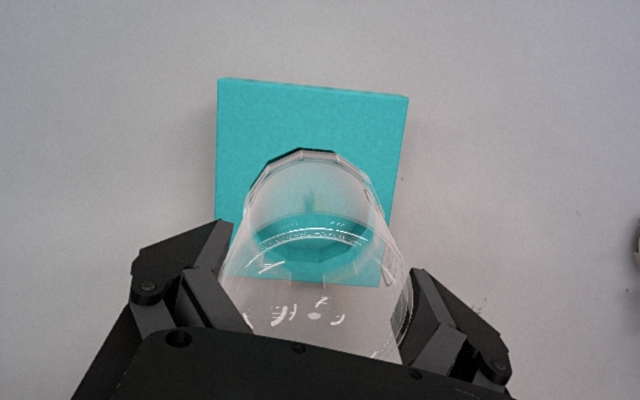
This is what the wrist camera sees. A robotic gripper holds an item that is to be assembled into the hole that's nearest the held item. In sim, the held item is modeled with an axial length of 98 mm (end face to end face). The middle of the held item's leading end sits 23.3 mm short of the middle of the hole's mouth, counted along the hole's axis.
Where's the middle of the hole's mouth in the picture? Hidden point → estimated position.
[309, 207]
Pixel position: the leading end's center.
[312, 215]
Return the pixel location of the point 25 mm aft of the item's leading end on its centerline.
[313, 232]
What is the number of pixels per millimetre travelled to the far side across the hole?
1.5
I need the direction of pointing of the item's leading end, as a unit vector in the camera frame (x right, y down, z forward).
[-0.02, -0.31, 0.95]
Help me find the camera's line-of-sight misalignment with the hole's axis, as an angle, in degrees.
19
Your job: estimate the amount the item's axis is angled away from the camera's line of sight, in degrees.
20
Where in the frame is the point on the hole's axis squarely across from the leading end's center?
[309, 221]
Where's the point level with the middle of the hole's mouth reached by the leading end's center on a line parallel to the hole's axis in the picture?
[312, 202]
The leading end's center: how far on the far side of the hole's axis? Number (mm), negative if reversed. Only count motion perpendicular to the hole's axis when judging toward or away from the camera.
-3.4
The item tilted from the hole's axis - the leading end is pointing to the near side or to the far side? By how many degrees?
0°
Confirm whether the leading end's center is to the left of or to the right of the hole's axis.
Right
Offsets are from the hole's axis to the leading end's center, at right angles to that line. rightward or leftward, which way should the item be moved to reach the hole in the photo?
leftward
